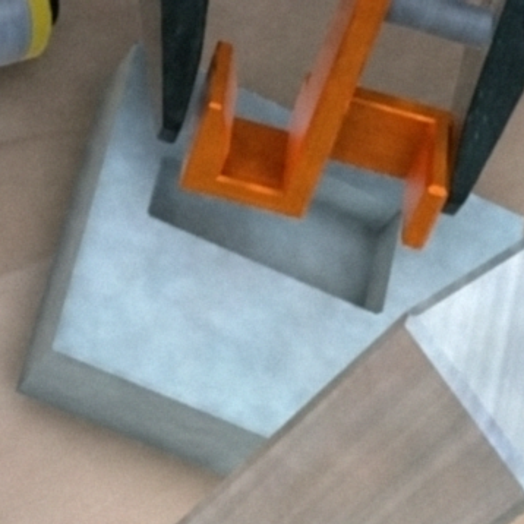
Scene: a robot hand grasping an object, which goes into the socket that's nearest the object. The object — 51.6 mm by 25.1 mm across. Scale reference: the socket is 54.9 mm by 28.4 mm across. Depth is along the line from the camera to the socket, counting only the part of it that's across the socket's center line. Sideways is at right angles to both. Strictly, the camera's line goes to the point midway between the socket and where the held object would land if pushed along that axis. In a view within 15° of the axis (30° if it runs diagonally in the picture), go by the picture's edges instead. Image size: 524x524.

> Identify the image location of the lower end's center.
(305, 180)
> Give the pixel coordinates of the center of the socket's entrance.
(278, 211)
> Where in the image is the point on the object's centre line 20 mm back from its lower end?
(333, 111)
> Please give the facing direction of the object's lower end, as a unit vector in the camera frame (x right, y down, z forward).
[-0.29, 0.63, 0.72]
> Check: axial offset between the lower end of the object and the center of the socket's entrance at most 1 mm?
no
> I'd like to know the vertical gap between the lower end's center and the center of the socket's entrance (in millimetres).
13.0
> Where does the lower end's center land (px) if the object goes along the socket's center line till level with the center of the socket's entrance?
(278, 209)
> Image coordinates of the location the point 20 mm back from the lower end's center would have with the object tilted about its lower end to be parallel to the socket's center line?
(349, 133)
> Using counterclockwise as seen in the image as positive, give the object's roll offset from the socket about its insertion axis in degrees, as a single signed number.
2
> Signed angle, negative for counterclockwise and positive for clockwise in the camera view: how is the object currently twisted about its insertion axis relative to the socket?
-2°
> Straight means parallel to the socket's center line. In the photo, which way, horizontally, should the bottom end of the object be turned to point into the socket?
Left
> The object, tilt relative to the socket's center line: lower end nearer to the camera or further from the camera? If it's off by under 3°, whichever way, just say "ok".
nearer
